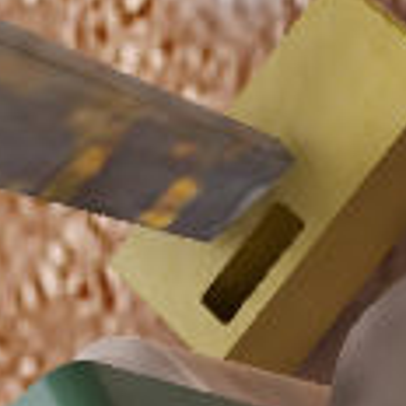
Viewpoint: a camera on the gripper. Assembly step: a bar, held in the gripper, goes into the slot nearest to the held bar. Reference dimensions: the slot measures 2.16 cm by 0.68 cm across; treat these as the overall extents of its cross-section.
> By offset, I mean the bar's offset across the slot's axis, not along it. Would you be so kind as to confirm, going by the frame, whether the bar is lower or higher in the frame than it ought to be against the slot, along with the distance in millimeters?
Higher, 10.5 mm

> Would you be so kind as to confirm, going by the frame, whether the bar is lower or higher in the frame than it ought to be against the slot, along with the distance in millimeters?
Higher, 10.5 mm

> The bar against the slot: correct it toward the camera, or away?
toward the camera

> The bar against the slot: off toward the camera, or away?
away

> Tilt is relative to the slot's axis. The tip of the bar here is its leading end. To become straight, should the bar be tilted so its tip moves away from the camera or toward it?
It should be tilted so its tip moves toward the camera.

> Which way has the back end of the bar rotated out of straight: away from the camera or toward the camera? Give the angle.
Toward the camera, 2°

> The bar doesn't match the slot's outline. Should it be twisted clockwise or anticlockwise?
anticlockwise

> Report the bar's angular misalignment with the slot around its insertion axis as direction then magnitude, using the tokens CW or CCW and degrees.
CW 10

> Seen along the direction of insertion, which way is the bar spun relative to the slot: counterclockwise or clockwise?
It's spun clockwise.
